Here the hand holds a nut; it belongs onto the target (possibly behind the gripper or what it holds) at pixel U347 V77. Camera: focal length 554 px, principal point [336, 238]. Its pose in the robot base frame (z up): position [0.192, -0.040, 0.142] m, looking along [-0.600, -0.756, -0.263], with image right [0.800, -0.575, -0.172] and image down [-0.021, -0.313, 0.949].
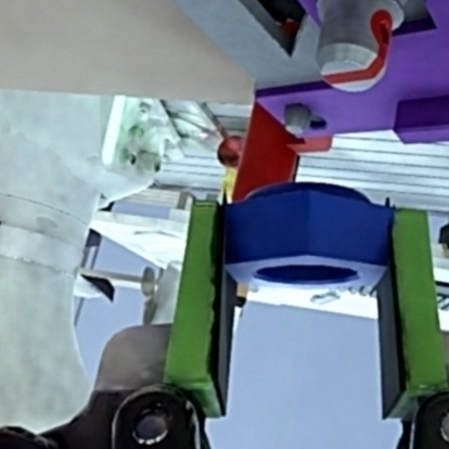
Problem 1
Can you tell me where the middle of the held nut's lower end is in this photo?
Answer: [308, 202]

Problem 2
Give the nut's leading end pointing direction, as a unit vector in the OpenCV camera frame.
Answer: [0.00, -0.97, 0.25]

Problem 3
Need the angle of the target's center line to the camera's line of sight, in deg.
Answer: 59°

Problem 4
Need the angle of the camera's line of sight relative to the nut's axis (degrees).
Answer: 72°

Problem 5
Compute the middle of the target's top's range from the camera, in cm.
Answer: 12.8 cm

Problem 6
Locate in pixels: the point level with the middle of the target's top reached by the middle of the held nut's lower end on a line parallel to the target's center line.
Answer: [332, 81]

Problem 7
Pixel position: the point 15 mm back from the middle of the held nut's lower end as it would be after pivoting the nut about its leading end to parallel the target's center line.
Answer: [294, 269]

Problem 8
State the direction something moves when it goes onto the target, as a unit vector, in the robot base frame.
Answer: [0.00, 0.00, -1.00]

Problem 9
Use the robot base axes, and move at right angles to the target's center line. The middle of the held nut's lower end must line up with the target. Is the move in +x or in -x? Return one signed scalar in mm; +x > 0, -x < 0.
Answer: +4

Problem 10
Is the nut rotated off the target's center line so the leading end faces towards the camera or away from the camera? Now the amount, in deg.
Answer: 0°

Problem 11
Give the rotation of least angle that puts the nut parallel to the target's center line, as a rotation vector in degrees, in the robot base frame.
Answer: [-7, -7, 0]

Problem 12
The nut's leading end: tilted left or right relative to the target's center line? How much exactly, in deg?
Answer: left, 10°

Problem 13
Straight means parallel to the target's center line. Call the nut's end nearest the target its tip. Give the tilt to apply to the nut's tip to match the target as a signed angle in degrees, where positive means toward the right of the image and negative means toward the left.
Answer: +10°

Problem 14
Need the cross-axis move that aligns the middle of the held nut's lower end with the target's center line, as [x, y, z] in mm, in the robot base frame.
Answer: [4.5, 0.2, 0.0]

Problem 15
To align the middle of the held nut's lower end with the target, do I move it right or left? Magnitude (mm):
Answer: right, 3 mm

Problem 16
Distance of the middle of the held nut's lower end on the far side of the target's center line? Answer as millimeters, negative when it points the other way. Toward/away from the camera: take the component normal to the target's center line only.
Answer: +3

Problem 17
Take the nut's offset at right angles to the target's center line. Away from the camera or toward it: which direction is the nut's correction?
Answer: Toward the camera.
